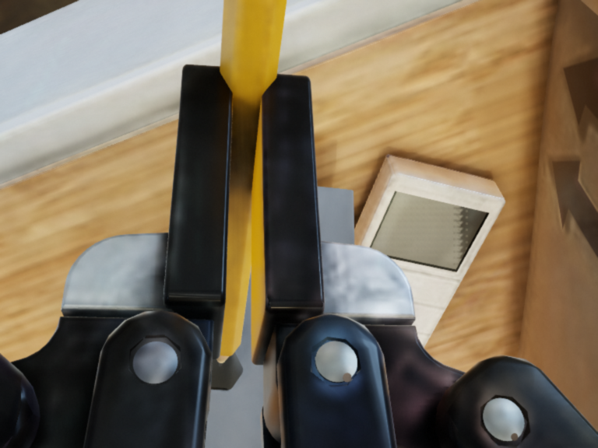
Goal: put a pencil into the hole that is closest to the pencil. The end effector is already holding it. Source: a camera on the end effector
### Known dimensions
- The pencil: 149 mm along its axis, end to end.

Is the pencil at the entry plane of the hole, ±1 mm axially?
No

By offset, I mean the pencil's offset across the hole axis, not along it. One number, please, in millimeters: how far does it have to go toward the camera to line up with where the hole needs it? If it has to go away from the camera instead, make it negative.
-3 mm

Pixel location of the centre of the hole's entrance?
(219, 368)

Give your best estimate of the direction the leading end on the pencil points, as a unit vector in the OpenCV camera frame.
[-0.13, 0.63, 0.77]

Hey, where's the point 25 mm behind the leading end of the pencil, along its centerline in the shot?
(226, 310)

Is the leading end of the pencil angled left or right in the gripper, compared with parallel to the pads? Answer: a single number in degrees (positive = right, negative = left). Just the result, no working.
0

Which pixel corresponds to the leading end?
(220, 366)

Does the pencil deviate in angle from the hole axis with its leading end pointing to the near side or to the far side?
Near side

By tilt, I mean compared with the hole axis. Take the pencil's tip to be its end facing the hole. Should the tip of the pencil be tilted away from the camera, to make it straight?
Yes

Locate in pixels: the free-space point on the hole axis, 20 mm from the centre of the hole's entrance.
(222, 333)

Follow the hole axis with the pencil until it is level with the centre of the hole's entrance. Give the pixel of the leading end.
(219, 379)
